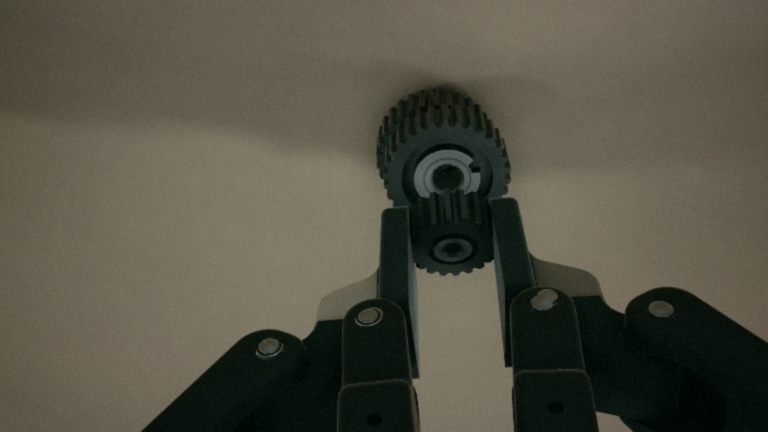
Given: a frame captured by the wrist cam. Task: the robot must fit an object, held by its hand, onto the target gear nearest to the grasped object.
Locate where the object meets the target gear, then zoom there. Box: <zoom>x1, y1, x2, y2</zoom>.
<zoom>350, 90, 590, 330</zoom>
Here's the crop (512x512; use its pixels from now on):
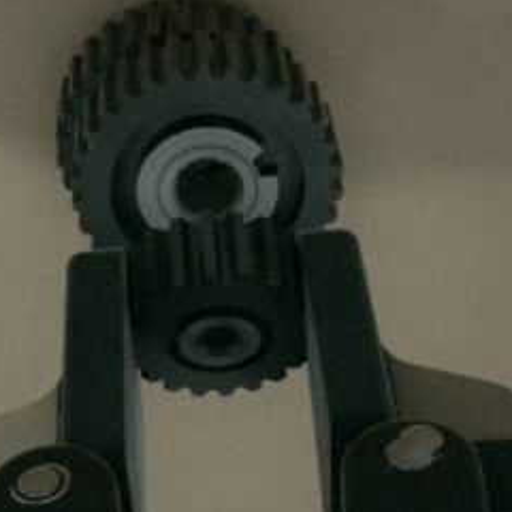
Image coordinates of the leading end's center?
(213, 273)
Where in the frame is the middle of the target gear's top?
(206, 190)
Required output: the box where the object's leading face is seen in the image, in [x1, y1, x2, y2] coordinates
[116, 208, 312, 333]
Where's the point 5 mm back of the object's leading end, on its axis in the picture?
(216, 308)
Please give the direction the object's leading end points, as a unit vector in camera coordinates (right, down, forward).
[-0.02, -0.77, 0.64]
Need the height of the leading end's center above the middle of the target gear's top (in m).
0.013 m
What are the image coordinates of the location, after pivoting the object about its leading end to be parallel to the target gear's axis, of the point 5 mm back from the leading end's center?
(215, 297)
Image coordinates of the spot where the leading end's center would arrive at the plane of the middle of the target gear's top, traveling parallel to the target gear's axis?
(208, 214)
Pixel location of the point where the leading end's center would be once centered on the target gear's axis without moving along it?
(212, 248)
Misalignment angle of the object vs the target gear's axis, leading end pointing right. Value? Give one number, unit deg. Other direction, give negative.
0
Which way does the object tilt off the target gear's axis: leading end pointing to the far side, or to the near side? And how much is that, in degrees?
near side, 19°
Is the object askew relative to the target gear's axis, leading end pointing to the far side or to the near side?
near side
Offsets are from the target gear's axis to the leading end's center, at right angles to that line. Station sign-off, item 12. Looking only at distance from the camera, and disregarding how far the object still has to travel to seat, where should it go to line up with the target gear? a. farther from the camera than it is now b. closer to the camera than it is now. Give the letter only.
b
